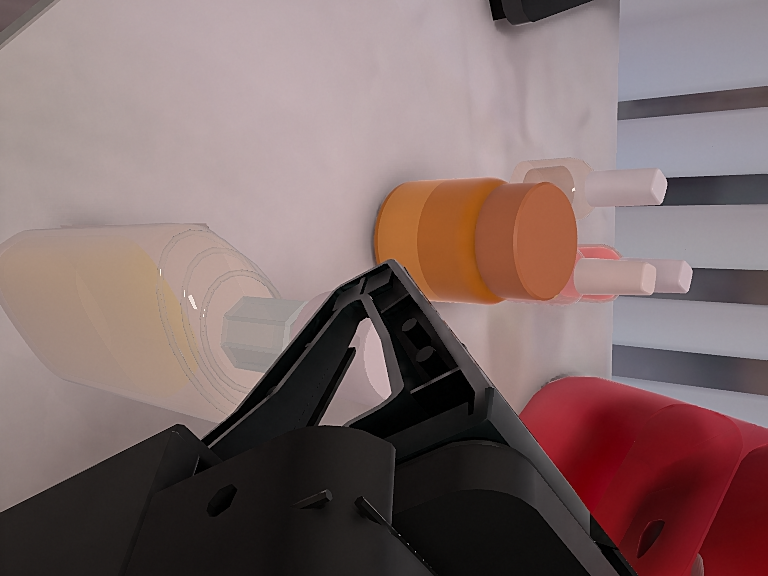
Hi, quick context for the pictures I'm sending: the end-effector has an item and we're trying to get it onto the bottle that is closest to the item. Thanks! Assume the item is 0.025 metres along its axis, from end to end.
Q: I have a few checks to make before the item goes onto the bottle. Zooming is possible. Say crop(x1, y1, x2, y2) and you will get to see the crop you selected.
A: crop(260, 250, 460, 450)
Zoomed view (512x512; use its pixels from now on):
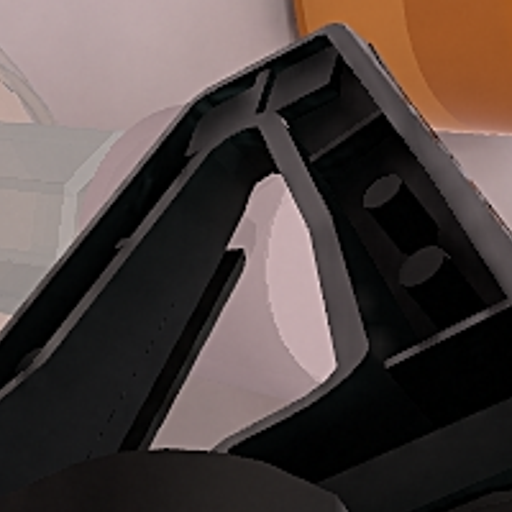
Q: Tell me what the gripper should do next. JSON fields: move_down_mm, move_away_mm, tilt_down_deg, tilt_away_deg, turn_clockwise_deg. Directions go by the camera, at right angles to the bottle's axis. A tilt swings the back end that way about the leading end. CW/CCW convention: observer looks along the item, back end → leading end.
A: {"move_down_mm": 0.2, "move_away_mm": -2.5, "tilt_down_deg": 0, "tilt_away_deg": 10, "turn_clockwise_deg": 0}
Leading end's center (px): (193, 237)
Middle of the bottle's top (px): (134, 231)
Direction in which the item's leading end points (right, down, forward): [-0.61, -0.02, 0.80]
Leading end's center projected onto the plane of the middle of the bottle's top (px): (156, 232)
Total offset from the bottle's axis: 2 mm
